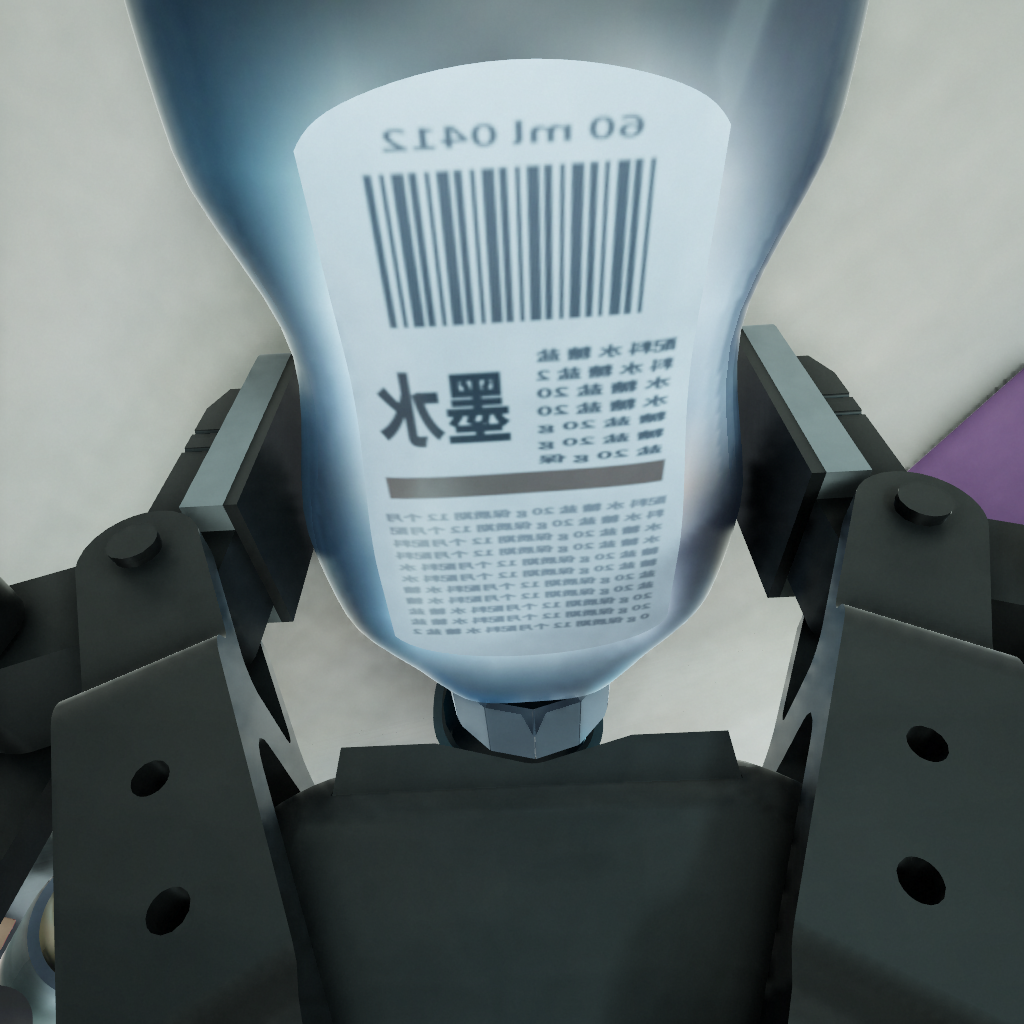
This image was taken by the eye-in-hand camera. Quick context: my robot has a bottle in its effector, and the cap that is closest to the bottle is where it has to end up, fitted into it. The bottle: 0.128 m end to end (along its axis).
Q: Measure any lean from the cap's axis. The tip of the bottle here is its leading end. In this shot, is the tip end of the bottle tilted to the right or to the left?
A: It's tilted to the right.
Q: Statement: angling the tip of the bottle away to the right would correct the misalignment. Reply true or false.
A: false
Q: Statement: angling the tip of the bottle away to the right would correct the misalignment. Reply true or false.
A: false
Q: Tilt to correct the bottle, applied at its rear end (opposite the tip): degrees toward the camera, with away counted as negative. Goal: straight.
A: -6°
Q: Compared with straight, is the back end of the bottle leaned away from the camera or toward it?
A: Toward the camera
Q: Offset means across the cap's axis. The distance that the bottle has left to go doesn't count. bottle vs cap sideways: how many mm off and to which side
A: 2 mm, right
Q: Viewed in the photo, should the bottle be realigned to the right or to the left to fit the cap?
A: Left
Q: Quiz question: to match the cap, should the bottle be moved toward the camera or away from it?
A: Away from it
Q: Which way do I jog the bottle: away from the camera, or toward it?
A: away
